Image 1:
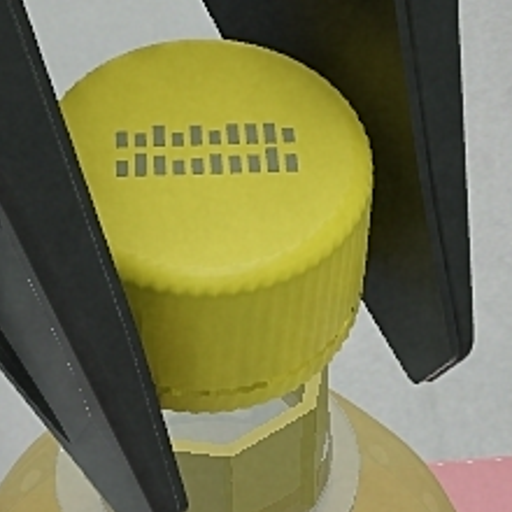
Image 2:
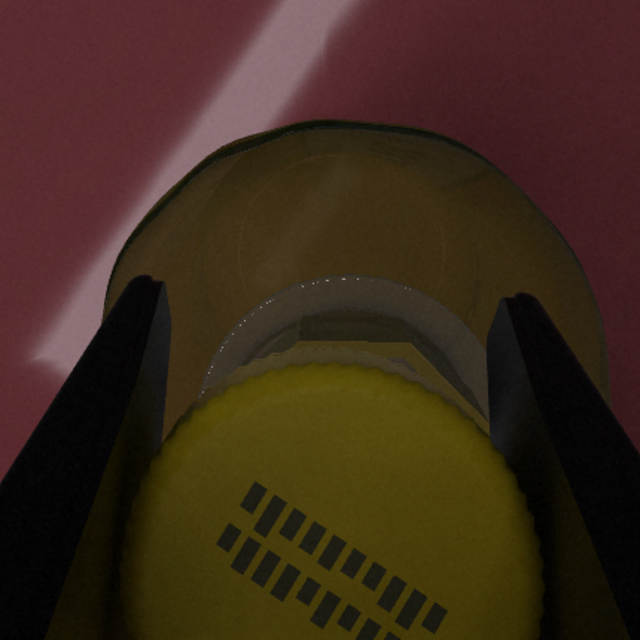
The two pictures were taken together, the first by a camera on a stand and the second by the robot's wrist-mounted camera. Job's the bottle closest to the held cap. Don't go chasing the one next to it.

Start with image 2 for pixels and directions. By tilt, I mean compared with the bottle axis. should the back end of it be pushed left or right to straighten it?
left
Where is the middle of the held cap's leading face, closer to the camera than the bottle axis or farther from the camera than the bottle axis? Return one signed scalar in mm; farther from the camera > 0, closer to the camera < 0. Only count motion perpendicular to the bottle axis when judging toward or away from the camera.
+3.1
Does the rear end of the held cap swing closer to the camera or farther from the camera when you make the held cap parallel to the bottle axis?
farther
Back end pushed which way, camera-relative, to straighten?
Away from the camera.
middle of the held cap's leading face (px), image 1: (202, 281)
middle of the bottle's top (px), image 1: (201, 355)
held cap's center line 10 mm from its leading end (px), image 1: (203, 217)
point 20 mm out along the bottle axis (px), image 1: (193, 212)
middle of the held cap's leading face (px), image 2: (325, 532)
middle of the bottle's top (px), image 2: (353, 476)
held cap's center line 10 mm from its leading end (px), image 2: (327, 556)
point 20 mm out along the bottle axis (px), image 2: (358, 544)
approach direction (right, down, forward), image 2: [0.08, 0.05, 1.00]
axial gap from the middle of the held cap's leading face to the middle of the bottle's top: 6.5 mm
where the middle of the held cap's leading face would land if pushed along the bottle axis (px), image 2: (325, 511)
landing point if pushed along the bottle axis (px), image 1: (204, 325)
